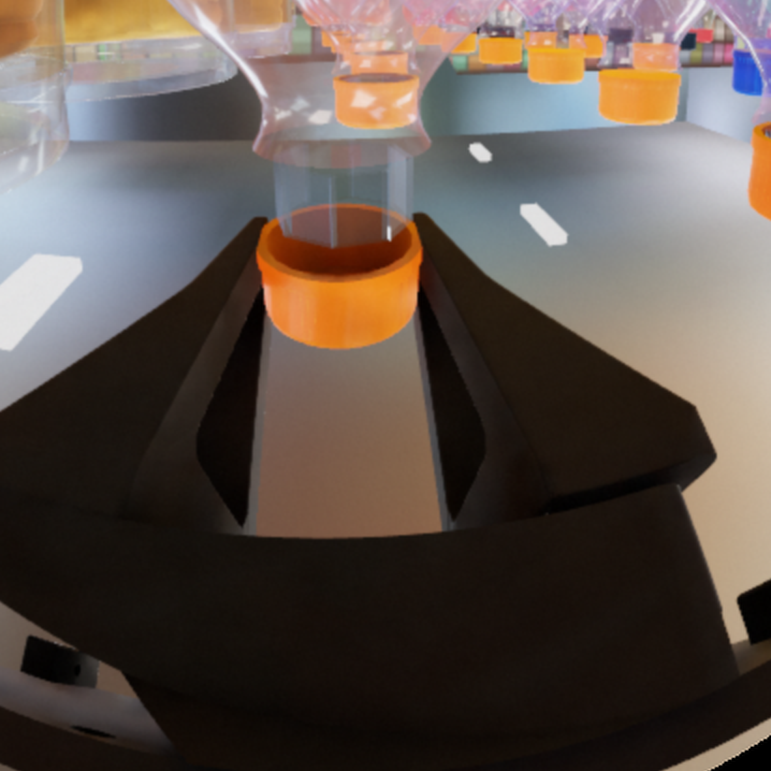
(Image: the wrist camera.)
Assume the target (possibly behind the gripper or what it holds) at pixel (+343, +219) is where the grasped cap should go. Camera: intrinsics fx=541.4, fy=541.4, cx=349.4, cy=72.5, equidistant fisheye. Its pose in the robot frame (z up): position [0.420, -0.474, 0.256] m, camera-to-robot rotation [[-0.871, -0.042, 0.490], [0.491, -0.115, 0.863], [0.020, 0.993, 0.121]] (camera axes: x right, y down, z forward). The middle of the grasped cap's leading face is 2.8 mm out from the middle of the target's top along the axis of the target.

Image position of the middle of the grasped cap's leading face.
(339, 237)
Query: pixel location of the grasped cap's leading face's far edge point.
(338, 203)
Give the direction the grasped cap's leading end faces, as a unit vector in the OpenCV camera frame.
[-0.02, -0.98, -0.19]
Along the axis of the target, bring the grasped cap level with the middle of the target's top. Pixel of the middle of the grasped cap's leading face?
(338, 224)
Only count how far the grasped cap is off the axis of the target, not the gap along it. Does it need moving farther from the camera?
Yes.
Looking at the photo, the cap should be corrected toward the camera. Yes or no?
No
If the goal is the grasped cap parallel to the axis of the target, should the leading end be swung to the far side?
yes
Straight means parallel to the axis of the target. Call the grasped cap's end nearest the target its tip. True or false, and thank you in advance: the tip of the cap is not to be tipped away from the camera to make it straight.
False
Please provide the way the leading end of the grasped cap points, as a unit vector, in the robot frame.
[-0.03, -0.06, -1.00]
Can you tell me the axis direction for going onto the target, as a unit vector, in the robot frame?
[0.00, 0.00, -1.00]
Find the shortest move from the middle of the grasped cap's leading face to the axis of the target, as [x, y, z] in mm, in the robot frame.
[0.4, 2.4, 0.0]
